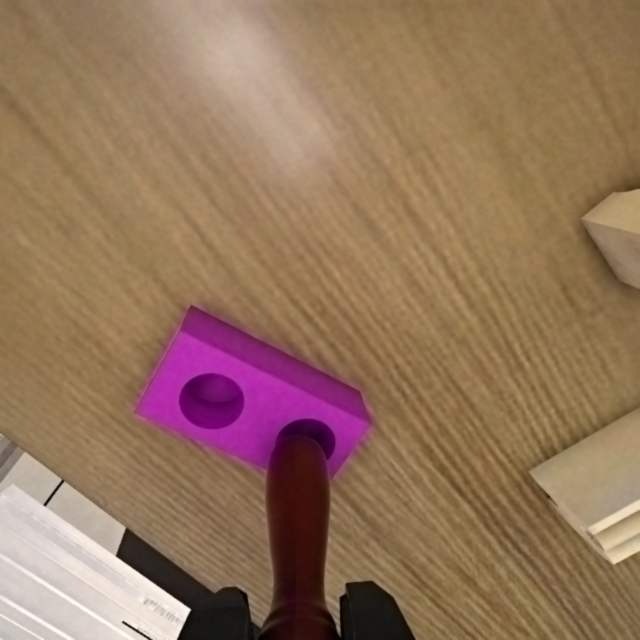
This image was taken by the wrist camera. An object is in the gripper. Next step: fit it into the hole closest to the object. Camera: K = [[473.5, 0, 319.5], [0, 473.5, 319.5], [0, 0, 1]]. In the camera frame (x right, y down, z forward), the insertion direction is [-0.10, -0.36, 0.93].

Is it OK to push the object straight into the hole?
No. Tilt the object's tail end 3° right, pivoting on its leading end. Shift the object 2.9 mm right and 1.8 mm toward the camera. Then guide it straight in.
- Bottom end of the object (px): (297, 455)
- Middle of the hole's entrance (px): (305, 444)
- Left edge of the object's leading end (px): (271, 458)
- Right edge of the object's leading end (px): (323, 453)
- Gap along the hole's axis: 2.6 mm
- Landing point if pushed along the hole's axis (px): (297, 450)
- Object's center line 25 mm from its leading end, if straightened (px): (303, 513)
